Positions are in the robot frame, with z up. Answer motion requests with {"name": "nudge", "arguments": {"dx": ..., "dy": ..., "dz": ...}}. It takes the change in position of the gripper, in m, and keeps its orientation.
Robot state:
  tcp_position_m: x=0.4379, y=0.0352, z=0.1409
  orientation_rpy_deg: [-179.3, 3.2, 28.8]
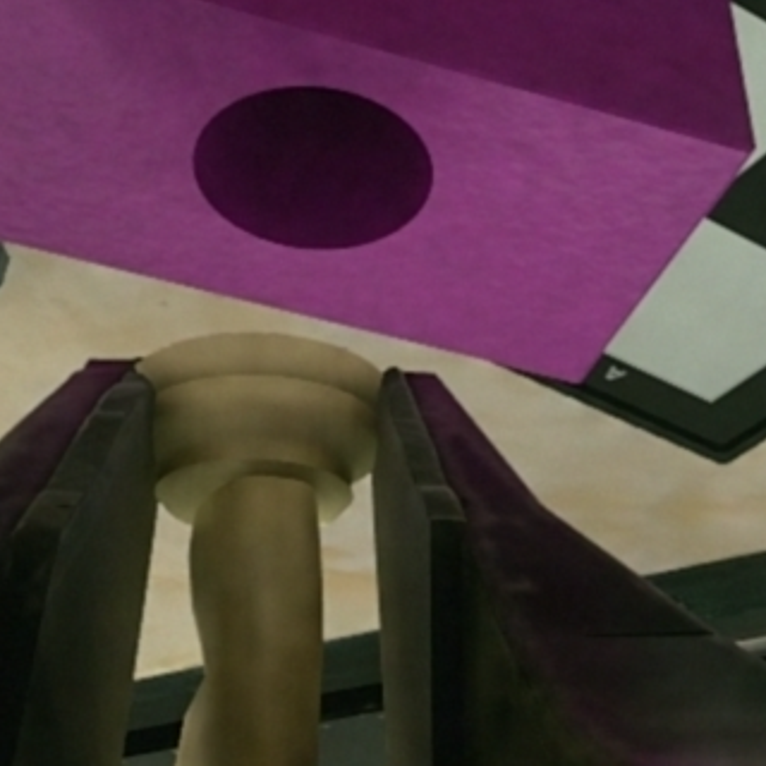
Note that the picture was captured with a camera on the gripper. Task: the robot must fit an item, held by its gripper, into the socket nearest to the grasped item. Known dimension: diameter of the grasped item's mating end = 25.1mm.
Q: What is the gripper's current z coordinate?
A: 0.1409
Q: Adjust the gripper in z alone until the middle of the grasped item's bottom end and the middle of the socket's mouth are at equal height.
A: {"name": "nudge", "arguments": {"dx": 0.0000, "dy": 0.0000, "dz": -0.0299}}
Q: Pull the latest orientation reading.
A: [-179.3, 3.2, 28.8]
